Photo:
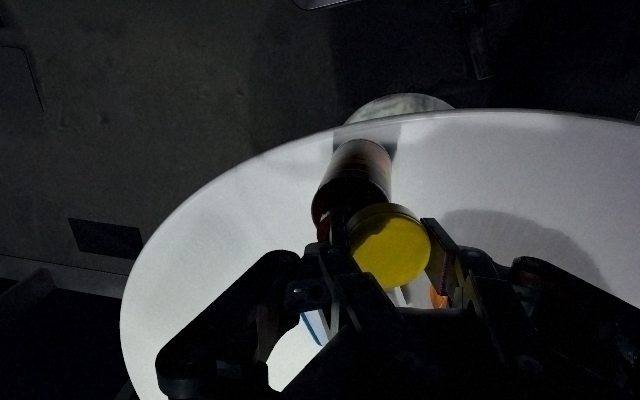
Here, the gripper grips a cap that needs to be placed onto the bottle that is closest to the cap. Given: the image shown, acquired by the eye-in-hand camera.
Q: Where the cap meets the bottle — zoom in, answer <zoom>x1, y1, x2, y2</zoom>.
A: <zoom>260, 90, 530, 360</zoom>
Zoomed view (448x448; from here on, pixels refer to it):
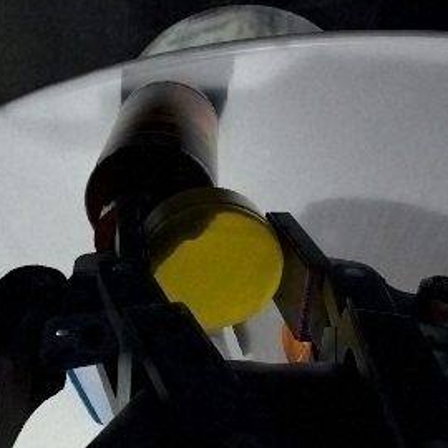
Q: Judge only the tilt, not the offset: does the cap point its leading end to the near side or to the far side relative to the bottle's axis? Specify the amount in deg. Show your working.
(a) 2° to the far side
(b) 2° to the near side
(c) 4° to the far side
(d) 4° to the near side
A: Leading end at (203, 246)
10 mm back along its center line: (209, 265)
If it were straight, that would be at (202, 266)
The difference has a component of 2.1 px to the near side
At about 2.87 px/mm, that's 2.1 / 2.87 = 0.7 mm
Its tail end leans asin(0.7 / 10) = 4° that way, so its leading end points to the far side
Final answer: c
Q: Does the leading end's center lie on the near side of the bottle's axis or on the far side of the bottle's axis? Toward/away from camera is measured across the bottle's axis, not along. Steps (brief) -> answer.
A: Leading end at (203, 246), bottle at (141, 244)
Gap along the axis ≈ 10.3 mm
Pushed straight on, it lands at (204, 228)
Its miss has a component of 25.0 px to the near side
Scale that way ≈ 2.58 px/mm
Offset = 25.0 / 2.58 = 9.7 mm
Final answer: near side
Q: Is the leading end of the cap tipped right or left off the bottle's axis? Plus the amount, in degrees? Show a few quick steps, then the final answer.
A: Leading end at (203, 246)
10 mm back along its center line: (209, 265)
If it were straight, that would be at (202, 266)
The difference has a component of 6.6 px right
At about 3.6 px/mm, that's 6.6 / 3.6 = 1.8 mm
Its tail end leans asin(1.8 / 10) = 10° that way, so its leading end points left
Final answer: 10° left
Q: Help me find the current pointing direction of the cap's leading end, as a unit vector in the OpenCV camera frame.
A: [0.00, -0.41, 0.91]
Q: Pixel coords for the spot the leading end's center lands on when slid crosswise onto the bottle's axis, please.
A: (137, 262)
